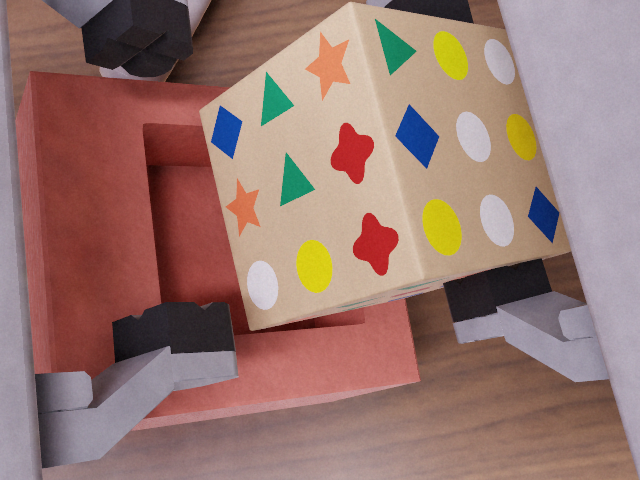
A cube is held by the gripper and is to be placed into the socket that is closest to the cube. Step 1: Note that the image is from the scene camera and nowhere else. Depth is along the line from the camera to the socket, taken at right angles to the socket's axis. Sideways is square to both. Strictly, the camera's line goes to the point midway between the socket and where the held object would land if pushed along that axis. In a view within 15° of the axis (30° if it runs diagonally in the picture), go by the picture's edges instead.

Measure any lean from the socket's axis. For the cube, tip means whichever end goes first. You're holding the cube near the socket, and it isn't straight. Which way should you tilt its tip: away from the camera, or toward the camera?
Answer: away

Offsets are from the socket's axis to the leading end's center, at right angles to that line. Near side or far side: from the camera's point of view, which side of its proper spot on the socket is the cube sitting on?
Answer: Far side

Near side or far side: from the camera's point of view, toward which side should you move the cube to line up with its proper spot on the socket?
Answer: Near side

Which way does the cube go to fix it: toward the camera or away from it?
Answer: Toward the camera, 9 mm.

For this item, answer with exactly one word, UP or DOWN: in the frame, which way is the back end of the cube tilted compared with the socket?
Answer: DOWN

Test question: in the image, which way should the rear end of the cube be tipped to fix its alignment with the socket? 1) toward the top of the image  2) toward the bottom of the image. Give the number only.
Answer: 1

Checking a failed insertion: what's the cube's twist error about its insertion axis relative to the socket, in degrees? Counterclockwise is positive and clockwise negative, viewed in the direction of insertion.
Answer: 8°

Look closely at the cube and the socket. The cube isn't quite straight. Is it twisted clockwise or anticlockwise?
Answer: anticlockwise
